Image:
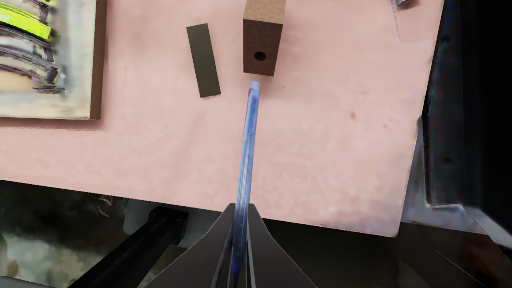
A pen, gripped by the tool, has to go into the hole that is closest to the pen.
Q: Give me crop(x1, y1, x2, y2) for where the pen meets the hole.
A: crop(180, 20, 280, 120)
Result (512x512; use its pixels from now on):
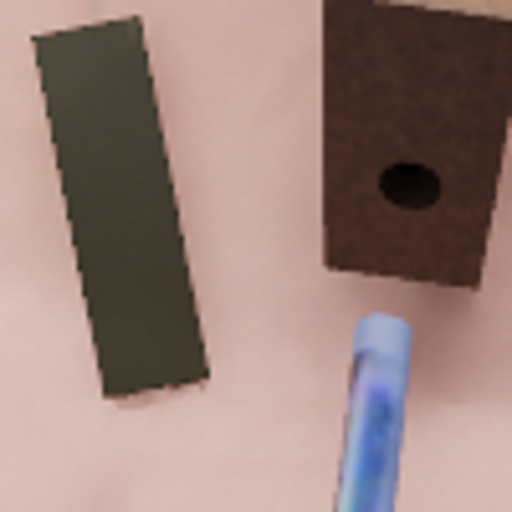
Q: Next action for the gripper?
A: Swing the pen's back end 3.2° left and 3.8° closer to the camera, pivoting on its leading end. Move the pen 0.3 cm closer to the camera. Then slide it straight in.
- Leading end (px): (383, 332)
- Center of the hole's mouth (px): (410, 186)
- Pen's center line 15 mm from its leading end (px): (373, 433)
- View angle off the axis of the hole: 44.3°
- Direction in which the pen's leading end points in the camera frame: [0.08, -0.94, 0.34]
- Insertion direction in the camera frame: [0.13, -0.91, 0.40]
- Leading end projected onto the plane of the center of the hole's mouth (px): (405, 202)
